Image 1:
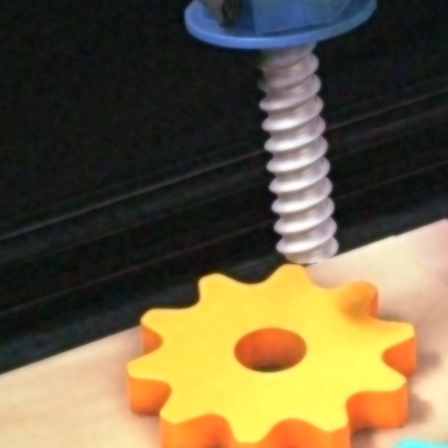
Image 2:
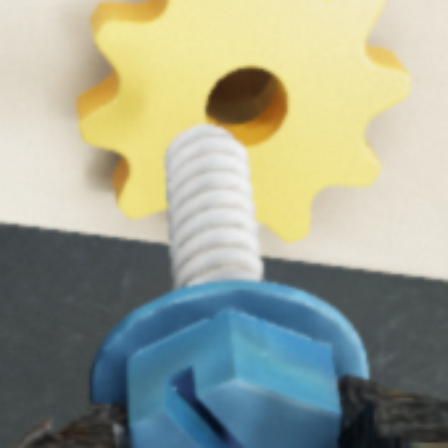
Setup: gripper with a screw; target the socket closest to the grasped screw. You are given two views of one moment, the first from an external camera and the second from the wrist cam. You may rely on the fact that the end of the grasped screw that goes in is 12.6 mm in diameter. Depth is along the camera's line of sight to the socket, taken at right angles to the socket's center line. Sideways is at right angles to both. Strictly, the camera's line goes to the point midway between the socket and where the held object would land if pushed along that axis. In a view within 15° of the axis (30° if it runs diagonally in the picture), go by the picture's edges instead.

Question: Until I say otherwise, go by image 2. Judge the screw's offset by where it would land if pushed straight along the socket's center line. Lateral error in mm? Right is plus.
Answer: -9.2 mm

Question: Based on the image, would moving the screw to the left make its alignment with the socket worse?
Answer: Yes

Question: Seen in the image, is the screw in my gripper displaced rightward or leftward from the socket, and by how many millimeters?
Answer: Leftward, 9.2 mm

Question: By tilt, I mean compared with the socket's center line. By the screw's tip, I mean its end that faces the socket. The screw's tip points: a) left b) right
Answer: b

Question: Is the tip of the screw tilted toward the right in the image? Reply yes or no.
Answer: yes

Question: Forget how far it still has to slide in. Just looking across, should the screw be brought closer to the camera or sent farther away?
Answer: farther away

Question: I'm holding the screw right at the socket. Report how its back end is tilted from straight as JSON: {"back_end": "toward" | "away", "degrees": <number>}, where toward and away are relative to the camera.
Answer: {"back_end": "away", "degrees": 9}

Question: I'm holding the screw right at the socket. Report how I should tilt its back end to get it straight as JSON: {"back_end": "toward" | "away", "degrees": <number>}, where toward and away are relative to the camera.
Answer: {"back_end": "toward", "degrees": 9}

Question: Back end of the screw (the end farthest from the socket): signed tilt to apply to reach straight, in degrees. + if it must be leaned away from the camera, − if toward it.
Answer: -9°
